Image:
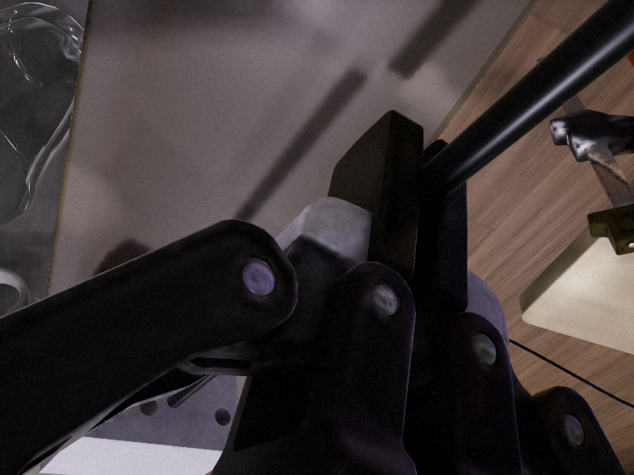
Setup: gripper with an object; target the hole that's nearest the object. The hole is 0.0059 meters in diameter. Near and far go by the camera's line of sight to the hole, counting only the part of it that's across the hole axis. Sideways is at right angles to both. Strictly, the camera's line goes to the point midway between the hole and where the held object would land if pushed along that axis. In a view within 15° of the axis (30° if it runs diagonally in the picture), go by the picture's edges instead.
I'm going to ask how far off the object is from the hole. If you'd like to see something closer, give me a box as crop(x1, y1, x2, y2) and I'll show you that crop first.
crop(120, 360, 220, 460)
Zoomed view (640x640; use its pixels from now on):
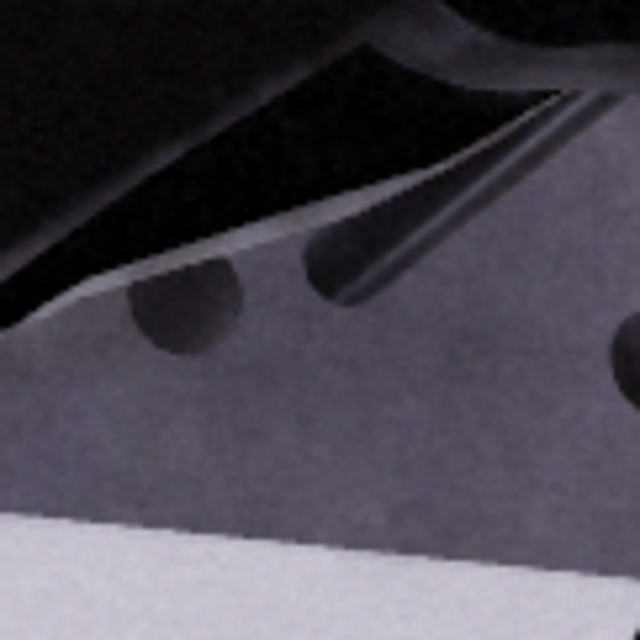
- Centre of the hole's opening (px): (185, 296)
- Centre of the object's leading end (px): (340, 266)
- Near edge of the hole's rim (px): (141, 334)
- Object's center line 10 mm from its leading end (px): (421, 198)
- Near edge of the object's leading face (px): (306, 296)
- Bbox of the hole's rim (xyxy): [127, 237, 243, 356]
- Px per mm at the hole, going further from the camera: 19.3
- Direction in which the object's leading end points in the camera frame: [-0.55, 0.52, 0.66]
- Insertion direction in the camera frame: [-0.59, 0.55, 0.60]
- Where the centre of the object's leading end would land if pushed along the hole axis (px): (300, 300)
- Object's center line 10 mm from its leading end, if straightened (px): (432, 188)
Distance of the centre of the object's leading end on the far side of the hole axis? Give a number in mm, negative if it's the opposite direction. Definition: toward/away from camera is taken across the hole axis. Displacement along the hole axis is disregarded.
5
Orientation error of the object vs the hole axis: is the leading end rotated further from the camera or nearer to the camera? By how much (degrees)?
4.3° further
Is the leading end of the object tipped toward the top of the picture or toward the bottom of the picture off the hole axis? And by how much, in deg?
0.0°
